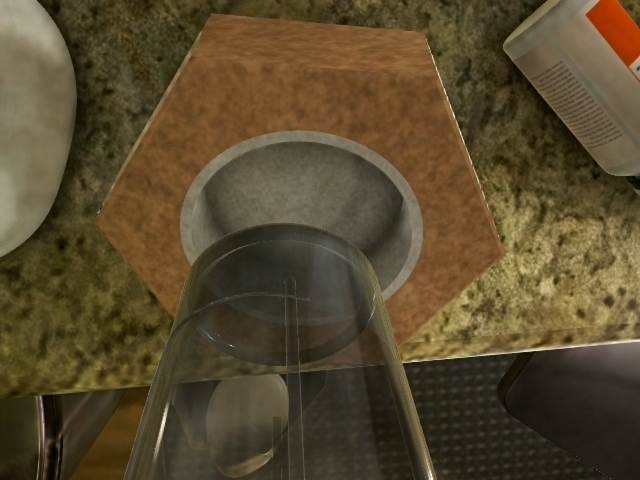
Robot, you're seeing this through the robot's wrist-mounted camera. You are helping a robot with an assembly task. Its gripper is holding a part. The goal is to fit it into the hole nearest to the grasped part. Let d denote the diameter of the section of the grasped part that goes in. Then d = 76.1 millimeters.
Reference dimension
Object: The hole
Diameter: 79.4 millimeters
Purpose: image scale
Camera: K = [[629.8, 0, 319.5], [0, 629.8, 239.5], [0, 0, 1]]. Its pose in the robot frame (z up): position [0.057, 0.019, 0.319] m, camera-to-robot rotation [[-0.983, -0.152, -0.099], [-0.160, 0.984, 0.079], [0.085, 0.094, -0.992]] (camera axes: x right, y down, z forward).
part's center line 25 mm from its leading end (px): [282, 345]
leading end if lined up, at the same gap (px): [300, 250]

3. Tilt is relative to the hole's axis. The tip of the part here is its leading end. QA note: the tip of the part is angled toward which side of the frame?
Left

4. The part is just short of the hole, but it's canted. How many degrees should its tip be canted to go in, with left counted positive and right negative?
-4°

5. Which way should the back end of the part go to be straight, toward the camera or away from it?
Toward the camera, by 3°.

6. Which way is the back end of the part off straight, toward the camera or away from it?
Away from the camera, by 3°.
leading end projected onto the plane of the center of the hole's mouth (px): [283, 281]

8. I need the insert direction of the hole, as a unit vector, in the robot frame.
[0.00, -0.53, -0.85]
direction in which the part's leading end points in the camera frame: [-0.05, -0.65, 0.76]
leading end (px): [282, 293]

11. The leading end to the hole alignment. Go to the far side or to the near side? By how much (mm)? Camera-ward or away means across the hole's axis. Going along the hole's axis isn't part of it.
20.8 mm to the near side

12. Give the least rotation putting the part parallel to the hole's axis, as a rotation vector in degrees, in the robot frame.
[3, 4, -2]
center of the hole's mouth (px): [301, 239]
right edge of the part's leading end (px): [374, 295]

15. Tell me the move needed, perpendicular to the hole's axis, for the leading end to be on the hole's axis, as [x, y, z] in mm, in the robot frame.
[-3.6, -18.0, 11.4]

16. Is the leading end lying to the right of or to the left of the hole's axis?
left

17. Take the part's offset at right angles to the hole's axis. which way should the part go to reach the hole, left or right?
right
